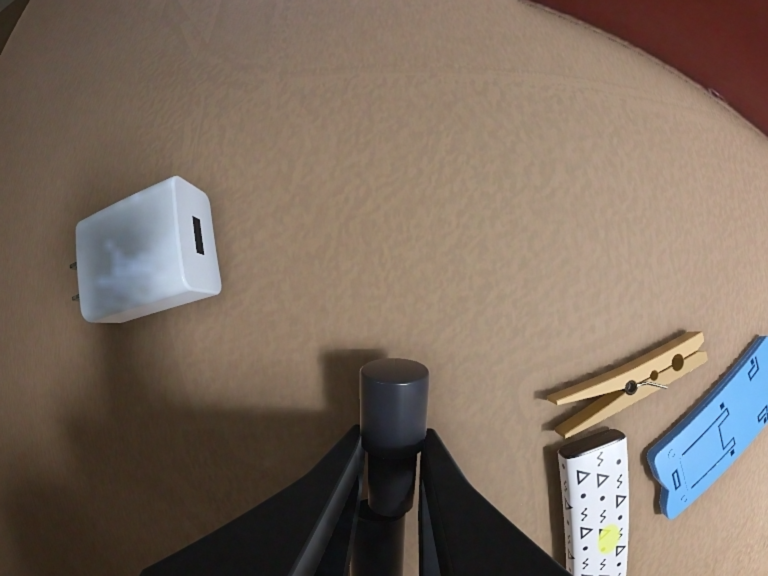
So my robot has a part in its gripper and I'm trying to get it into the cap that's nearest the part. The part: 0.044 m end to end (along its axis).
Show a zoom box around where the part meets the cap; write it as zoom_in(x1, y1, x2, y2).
zoom_in(260, 336, 500, 576)
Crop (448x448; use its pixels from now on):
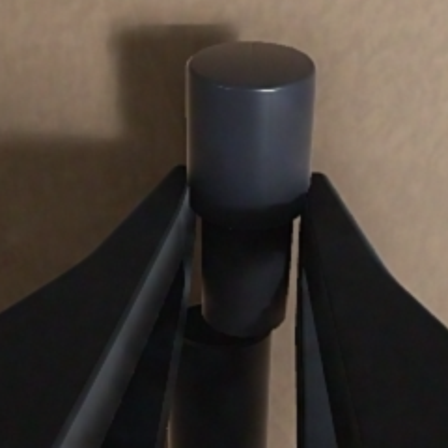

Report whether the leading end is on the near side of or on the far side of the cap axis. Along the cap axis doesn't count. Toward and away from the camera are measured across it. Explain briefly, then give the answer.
Leading end at (244, 309), cap at (219, 323)
Gap along the axis ≈ 4.3 mm
Pushed straight in, it lands at (243, 331)
Its miss has a component of 8.3 px to the near side
Scale that way ≈ 2.82 px/mm
Offset = 8.3 / 2.82 = 2.9 mm
Answer: Near side

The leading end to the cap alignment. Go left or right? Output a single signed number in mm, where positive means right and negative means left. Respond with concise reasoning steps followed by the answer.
Leading end at (244, 309), cap at (219, 323)
Gap along the axis ≈ 4.3 mm
Pushed straight in, it lands at (243, 331)
Its miss has a component of 24.7 px right
Scale that way ≈ 6.15 px/mm
Offset = 24.7 / 6.15 = 4.0 mm
Answer: -4.0

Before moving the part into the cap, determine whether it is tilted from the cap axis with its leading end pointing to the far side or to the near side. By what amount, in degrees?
Far side, 14°
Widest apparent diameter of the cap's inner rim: 94 px
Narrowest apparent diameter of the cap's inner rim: 43 px
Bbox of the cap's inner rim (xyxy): [172, 302, 266, 345]
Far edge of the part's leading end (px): (244, 283)
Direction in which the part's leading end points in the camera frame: [-0.02, 0.99, 0.15]
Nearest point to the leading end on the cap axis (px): (219, 301)
